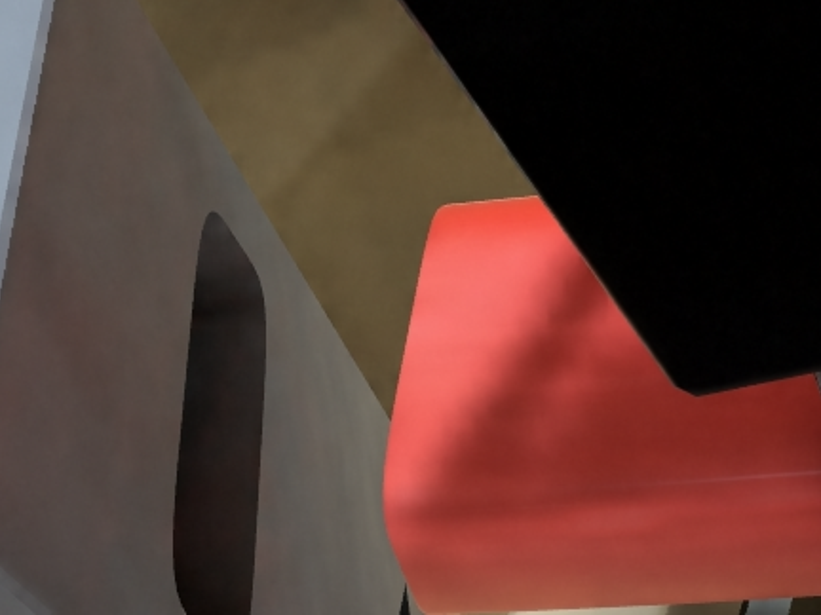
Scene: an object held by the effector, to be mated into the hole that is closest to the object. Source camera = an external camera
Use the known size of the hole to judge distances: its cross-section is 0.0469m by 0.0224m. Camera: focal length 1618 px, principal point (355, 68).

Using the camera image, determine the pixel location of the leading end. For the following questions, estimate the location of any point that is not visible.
(431, 394)

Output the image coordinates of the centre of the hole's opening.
(224, 423)

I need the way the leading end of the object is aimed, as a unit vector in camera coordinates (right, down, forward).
[-0.95, 0.13, 0.29]

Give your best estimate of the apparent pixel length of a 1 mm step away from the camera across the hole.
3.2

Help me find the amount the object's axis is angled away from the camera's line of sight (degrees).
75°

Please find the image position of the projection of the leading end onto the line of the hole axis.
(441, 393)

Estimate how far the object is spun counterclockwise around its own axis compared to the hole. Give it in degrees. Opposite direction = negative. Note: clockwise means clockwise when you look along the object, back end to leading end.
-14

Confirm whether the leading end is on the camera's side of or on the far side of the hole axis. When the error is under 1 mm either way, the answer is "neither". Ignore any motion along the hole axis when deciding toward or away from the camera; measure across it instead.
Camera's side

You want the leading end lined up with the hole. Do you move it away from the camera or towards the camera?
Away

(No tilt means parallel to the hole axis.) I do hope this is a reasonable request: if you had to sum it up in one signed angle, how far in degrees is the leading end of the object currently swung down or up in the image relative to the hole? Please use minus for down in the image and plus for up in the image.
+3°

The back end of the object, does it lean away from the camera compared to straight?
No

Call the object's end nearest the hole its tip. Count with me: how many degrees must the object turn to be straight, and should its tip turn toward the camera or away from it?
3 degrees, toward the camera.
